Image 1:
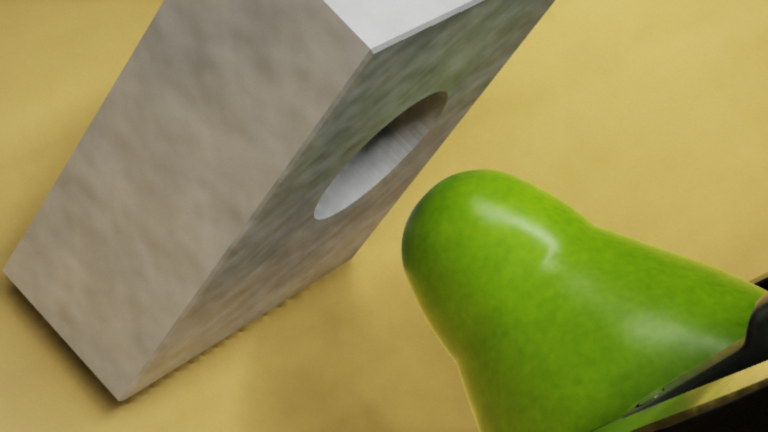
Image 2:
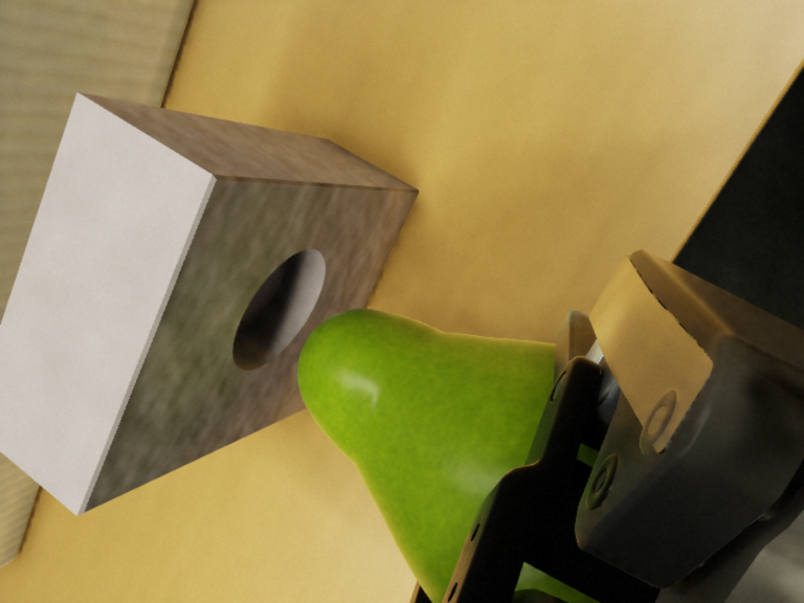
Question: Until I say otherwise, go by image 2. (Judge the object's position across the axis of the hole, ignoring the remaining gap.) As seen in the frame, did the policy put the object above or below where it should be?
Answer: Below

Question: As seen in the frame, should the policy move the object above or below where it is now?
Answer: Above

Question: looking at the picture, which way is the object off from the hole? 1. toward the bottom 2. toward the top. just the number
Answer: 1

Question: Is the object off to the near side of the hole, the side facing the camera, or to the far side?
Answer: near

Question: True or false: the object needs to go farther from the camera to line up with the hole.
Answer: True

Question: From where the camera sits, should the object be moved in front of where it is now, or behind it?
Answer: behind
